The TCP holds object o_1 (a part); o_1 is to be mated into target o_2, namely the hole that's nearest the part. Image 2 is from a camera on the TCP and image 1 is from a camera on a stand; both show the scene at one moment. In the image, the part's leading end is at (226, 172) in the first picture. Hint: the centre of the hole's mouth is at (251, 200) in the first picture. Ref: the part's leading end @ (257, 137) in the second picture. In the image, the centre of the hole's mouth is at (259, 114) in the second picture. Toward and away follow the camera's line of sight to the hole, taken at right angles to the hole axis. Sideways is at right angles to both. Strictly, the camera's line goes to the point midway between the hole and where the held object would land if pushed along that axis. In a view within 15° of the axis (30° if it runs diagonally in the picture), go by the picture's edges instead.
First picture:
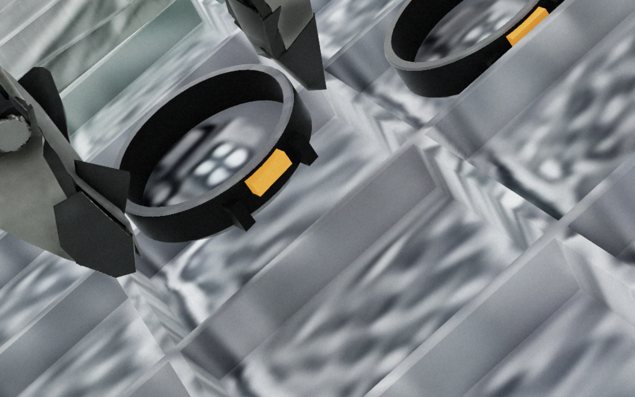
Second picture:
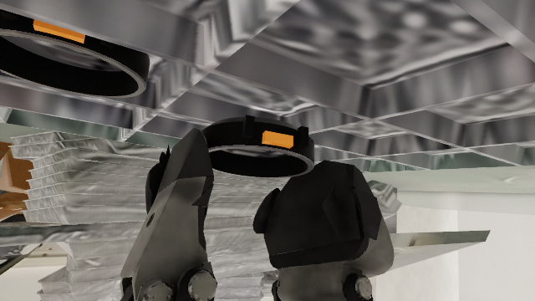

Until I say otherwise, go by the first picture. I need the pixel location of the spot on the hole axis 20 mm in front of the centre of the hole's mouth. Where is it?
(199, 140)

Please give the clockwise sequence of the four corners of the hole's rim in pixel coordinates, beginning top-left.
(114, 253), (315, 77), (408, 140), (176, 346)

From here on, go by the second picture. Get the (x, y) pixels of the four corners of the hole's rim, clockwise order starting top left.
(162, 110), (209, 71), (366, 119), (285, 137)

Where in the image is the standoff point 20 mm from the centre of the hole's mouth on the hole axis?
(254, 162)

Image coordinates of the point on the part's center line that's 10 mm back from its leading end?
(255, 160)

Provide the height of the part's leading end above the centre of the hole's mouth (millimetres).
9.5 mm

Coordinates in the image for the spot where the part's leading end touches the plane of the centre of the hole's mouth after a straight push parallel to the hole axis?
(259, 115)

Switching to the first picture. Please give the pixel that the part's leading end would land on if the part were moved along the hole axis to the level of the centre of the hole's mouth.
(250, 200)

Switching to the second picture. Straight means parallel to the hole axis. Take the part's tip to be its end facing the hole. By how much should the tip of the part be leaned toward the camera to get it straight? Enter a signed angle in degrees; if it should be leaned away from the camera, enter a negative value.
8°

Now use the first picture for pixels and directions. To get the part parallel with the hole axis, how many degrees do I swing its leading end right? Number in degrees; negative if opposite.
4

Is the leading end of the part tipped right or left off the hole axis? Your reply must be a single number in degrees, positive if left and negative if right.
4

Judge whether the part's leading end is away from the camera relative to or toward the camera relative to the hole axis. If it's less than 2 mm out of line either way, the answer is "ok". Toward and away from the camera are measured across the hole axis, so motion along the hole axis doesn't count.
ok
